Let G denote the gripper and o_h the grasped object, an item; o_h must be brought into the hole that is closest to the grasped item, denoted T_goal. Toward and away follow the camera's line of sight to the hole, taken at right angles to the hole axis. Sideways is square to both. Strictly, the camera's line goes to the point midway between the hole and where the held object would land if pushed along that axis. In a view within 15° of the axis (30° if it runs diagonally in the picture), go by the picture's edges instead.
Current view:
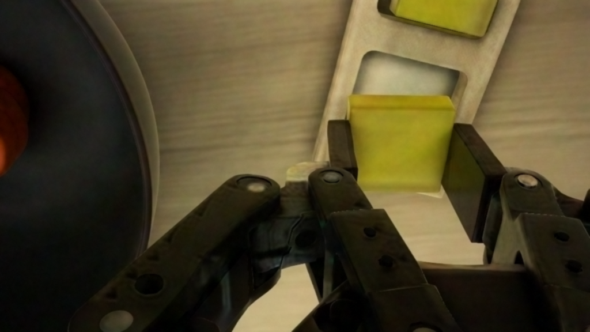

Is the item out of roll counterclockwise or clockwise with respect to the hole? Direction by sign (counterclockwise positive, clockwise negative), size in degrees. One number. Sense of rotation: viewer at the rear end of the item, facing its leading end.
12
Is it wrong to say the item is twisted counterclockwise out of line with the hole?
No
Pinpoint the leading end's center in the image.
(393, 136)
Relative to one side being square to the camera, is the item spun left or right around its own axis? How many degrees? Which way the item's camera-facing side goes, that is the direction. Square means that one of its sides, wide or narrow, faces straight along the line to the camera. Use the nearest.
right, 19°
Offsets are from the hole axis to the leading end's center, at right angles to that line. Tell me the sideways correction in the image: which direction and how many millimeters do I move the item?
Right, 5.8 mm
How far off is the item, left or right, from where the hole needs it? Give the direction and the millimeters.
5.8 mm left
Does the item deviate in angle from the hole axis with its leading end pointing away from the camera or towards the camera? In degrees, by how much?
towards, 10°
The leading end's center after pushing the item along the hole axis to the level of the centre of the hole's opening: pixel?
(386, 117)
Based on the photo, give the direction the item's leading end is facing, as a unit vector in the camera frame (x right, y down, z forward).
[0.02, -0.56, 0.83]
